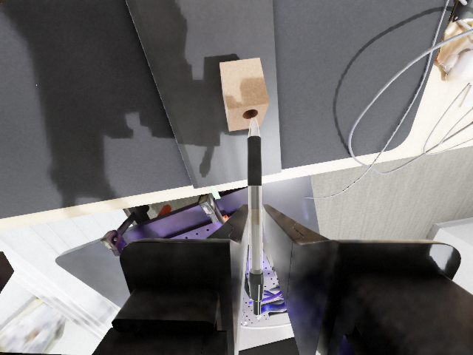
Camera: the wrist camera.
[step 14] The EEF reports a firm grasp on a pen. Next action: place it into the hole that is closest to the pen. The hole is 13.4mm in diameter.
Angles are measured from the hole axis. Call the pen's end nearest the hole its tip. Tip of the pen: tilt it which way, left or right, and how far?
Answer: 10° to the left
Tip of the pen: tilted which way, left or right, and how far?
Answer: 10° to the right
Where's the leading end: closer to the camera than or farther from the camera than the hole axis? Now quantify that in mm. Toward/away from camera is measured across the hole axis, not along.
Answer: Closer, 3.8 mm
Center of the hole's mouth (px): [250, 114]
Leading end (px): [253, 118]
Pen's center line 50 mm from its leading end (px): [254, 179]
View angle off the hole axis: 59°
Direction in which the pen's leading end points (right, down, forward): [0.00, -0.99, 0.12]
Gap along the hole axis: 6.2 mm
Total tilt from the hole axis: 10°
